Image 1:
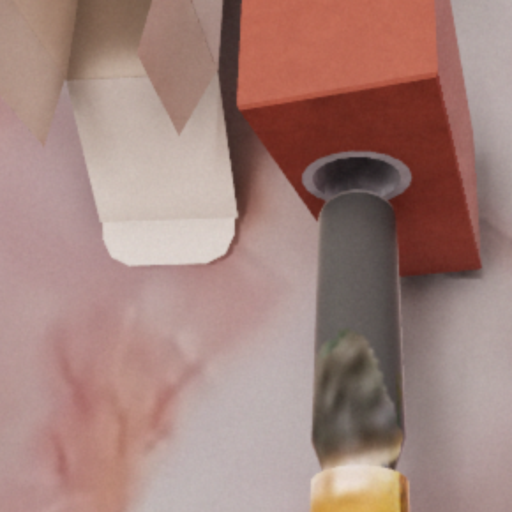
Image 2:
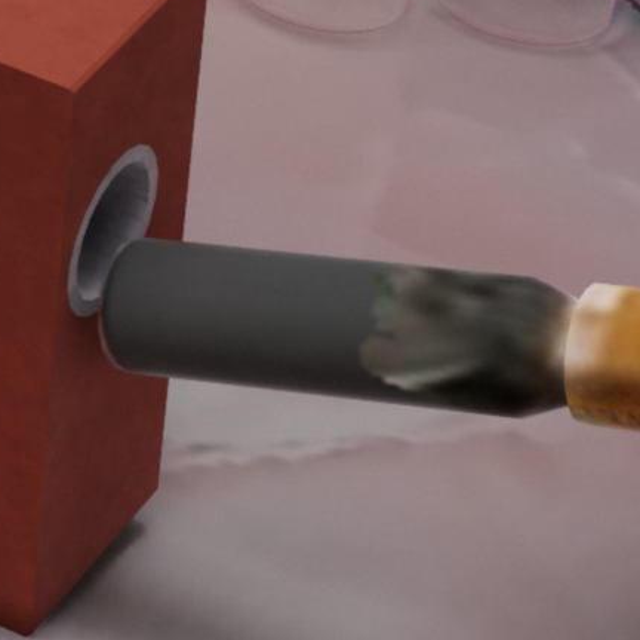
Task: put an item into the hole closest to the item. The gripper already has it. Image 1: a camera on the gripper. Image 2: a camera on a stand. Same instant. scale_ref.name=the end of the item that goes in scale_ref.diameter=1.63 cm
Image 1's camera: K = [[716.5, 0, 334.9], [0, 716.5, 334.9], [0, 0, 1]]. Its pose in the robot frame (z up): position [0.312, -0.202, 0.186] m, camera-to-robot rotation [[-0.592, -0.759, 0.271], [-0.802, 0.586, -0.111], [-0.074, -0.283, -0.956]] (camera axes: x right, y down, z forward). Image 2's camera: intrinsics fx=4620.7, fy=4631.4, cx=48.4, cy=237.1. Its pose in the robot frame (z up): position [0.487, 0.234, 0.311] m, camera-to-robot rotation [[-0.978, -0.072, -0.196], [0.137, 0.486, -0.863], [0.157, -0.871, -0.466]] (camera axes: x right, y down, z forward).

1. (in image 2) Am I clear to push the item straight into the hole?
No. Swing the item's back end 14° toward the bottom of the picture and 8° further from the camera, pivoting on its leading end. Shift the item 7.5 mm toward the top of the picture and 4.0 mm nearer to the camera. Then guide it straight in.
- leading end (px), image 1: (357, 215)
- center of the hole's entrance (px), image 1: (356, 179)
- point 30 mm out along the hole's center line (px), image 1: (357, 322)
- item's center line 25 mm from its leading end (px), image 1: (357, 314)
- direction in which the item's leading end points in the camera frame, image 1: [0.02, -0.84, 0.54]
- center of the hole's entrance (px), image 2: (113, 230)
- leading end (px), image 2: (127, 304)
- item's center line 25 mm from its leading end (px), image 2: (317, 325)
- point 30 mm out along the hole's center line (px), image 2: (337, 320)
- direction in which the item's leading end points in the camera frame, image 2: [-0.88, -0.09, 0.46]
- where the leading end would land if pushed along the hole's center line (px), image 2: (100, 293)
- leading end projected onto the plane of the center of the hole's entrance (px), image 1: (357, 199)
